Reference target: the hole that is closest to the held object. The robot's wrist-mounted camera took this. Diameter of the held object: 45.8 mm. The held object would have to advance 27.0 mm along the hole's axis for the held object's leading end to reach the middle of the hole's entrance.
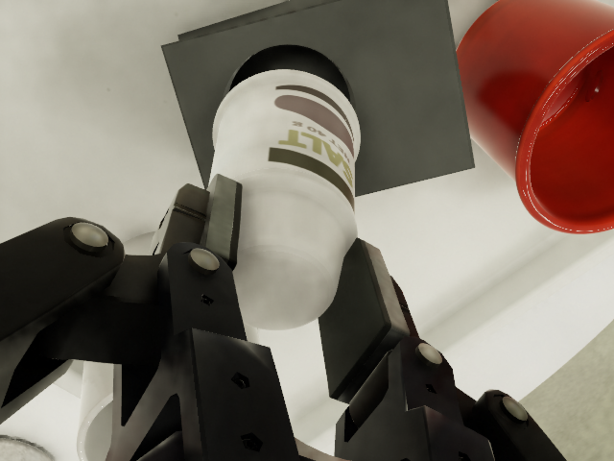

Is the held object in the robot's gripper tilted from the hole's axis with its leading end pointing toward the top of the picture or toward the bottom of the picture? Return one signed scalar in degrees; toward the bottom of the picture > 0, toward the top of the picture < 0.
-21.6
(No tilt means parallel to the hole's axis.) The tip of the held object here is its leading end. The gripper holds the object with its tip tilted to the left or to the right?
The tip is tilted to the right.
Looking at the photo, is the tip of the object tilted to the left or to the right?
To the right.
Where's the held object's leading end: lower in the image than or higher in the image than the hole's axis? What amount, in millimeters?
3.6 mm lower
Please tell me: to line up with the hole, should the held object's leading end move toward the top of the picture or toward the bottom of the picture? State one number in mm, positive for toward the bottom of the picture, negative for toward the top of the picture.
-3.6
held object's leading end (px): x=286, y=137
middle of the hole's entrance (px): x=288, y=115
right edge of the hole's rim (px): x=356, y=114
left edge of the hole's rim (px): x=221, y=115
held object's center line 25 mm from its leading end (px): x=282, y=183
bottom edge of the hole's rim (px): x=289, y=181
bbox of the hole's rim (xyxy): [221, 44, 356, 181]
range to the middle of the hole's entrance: 22.0 cm
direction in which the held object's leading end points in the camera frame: [0.02, -0.63, 0.77]
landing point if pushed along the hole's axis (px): x=287, y=125
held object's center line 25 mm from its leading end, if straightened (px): x=285, y=152
